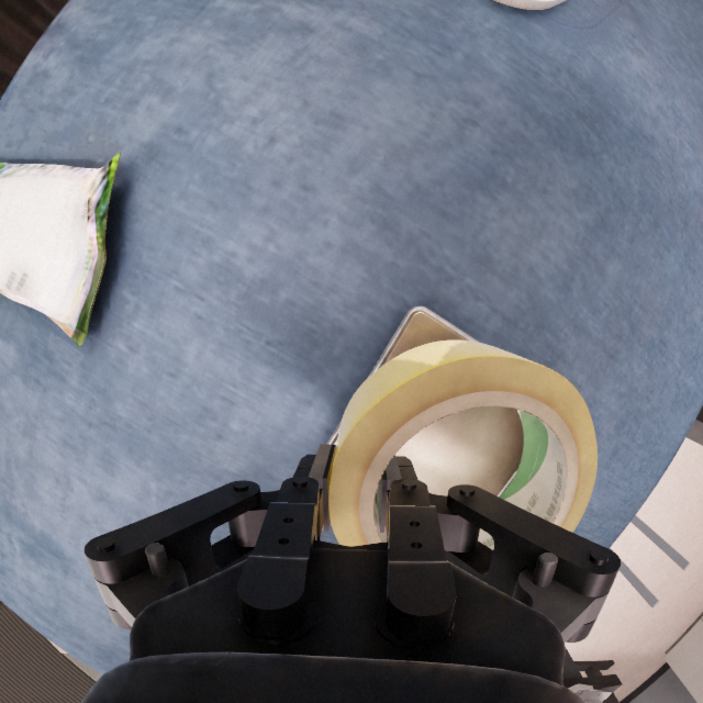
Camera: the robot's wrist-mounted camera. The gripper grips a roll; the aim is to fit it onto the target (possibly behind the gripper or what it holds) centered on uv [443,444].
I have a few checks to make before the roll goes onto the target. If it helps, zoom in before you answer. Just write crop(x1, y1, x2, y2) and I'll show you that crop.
crop(220, 140, 650, 570)
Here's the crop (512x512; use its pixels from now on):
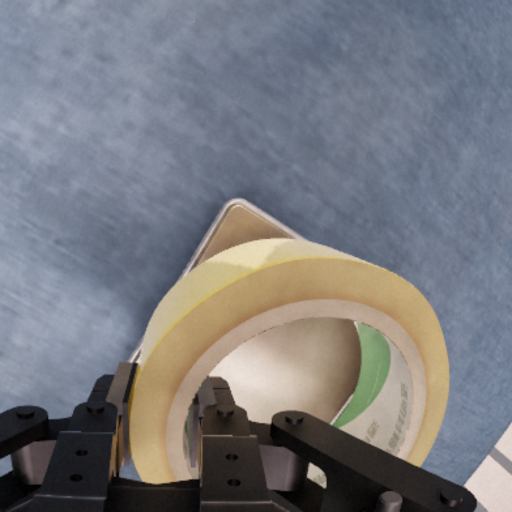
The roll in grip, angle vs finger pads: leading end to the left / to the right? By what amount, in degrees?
0 deg
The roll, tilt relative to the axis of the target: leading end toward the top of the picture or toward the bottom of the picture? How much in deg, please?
1 deg down
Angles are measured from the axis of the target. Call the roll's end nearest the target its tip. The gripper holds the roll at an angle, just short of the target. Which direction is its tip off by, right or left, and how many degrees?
Right, 4 degrees
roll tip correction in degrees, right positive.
-4
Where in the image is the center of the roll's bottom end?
[273, 370]
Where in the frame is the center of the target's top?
[266, 362]
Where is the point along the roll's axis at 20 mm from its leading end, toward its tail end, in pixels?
[285, 392]
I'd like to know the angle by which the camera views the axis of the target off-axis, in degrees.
30
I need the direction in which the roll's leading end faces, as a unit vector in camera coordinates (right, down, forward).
[0.04, -0.15, 0.99]
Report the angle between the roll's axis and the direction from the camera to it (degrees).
28
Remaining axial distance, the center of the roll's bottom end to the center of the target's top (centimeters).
0.93 cm
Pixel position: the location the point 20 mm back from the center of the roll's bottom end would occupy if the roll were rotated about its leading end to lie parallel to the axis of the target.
[288, 393]
